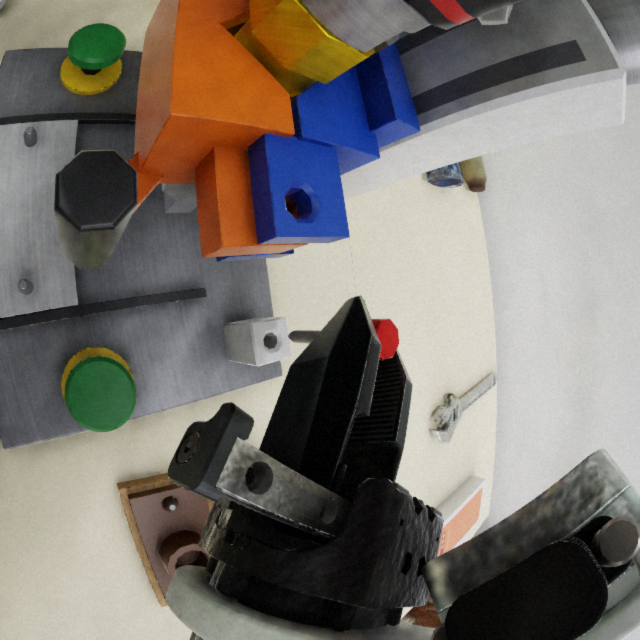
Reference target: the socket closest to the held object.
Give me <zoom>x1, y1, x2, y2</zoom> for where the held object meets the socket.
<zoom>230, 310, 330, 410</zoom>
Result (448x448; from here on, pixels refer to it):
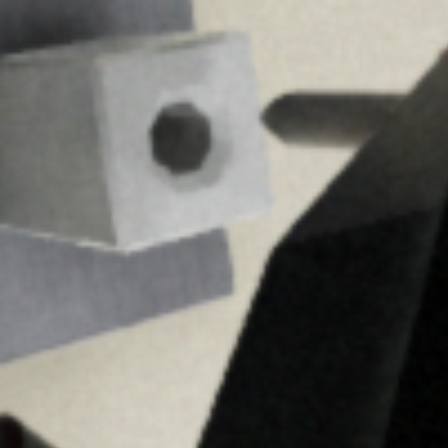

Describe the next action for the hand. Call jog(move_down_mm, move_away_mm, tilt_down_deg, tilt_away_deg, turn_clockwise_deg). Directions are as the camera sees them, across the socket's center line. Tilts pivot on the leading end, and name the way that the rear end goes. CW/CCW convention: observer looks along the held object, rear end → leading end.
jog(2.9, 0.7, 0, 1, 0)

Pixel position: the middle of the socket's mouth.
x=189, y=138

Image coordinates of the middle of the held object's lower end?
x=268, y=117

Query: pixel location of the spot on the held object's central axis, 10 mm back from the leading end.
x=321, y=119

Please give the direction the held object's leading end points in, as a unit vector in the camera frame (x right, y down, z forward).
[-0.65, 0.02, 0.76]

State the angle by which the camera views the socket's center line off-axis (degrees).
33

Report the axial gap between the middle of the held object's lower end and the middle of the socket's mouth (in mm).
17.4

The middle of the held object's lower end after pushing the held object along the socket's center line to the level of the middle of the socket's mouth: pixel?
x=186, y=115

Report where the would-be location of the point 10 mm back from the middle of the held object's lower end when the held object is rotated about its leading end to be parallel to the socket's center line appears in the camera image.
x=321, y=119
